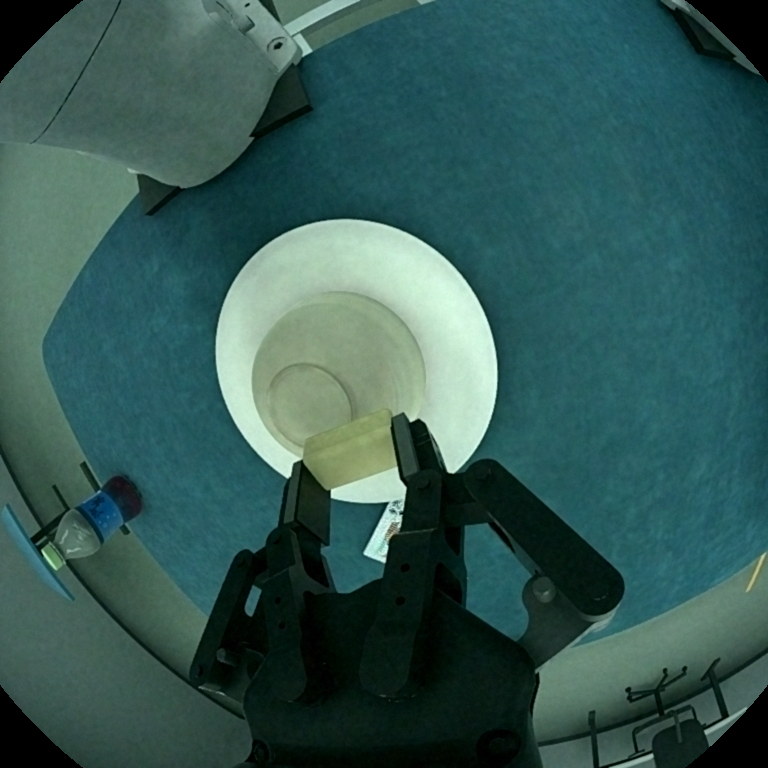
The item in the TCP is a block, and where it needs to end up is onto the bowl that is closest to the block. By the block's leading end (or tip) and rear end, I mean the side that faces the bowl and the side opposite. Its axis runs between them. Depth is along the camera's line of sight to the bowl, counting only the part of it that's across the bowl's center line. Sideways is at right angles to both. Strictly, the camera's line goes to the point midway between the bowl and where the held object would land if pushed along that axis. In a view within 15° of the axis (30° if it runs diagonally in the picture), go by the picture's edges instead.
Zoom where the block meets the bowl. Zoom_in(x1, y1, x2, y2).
zoom_in(170, 300, 500, 630)
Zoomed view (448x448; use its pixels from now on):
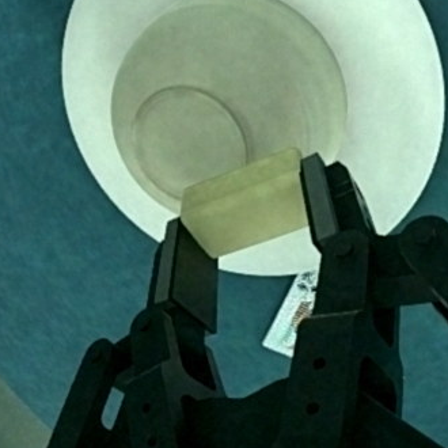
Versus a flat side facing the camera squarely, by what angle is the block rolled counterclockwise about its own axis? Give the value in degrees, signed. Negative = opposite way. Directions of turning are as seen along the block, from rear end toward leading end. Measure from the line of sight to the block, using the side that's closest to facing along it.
21
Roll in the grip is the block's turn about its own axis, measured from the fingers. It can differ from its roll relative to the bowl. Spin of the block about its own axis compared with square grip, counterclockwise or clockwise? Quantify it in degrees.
6° clockwise
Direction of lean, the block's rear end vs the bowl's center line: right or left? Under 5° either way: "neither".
Right
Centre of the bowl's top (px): [186, 148]
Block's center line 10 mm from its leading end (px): [252, 210]
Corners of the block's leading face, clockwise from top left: [178, 187], [296, 142], [320, 189], [211, 229]
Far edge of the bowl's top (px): [157, 188]
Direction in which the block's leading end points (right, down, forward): [-0.13, -0.56, 0.82]
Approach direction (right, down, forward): [0.20, -0.32, 0.93]
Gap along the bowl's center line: 18.8 mm
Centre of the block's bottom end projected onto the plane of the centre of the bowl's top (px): [264, 166]
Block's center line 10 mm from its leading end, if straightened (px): [242, 203]
